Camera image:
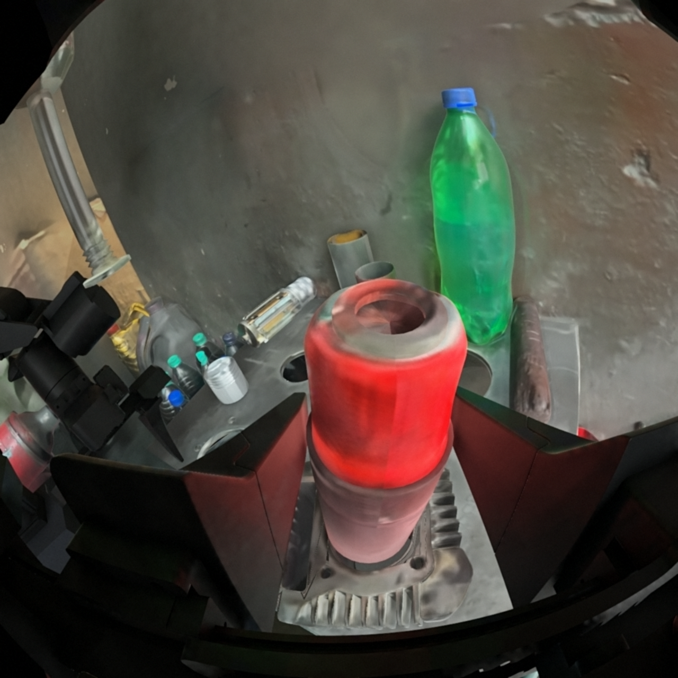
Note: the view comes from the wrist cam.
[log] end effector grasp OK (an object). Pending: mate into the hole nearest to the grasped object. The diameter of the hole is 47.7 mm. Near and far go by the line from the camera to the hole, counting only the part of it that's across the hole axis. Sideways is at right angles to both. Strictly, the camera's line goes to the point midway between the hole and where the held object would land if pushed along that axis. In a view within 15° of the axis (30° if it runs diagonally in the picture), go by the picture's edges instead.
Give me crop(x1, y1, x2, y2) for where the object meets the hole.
crop(100, 268, 510, 678)
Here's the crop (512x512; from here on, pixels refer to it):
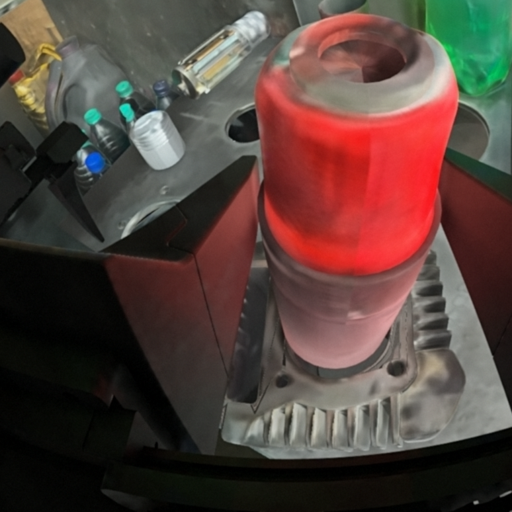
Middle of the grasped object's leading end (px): (334, 319)
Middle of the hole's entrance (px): (337, 329)
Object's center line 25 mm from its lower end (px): (337, 300)
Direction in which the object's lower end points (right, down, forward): [0.03, 0.77, 0.63]
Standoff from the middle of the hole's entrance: 8.1 mm
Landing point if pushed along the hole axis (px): (338, 325)

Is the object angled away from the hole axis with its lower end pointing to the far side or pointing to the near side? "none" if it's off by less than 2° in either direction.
Far side

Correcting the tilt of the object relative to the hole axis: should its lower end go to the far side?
No

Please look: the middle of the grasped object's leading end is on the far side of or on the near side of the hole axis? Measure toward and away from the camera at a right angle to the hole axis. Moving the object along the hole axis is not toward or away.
Far side

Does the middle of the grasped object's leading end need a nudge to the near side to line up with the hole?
Yes

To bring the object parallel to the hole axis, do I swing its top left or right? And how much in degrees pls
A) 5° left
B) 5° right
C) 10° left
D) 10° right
C

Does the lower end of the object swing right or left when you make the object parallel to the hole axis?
Right

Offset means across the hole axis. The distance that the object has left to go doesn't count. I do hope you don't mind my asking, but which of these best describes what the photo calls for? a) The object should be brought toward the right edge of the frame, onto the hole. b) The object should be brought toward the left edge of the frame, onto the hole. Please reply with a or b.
b

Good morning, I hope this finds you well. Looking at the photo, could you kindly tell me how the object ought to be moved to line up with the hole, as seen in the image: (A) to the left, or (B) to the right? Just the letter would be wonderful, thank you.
A
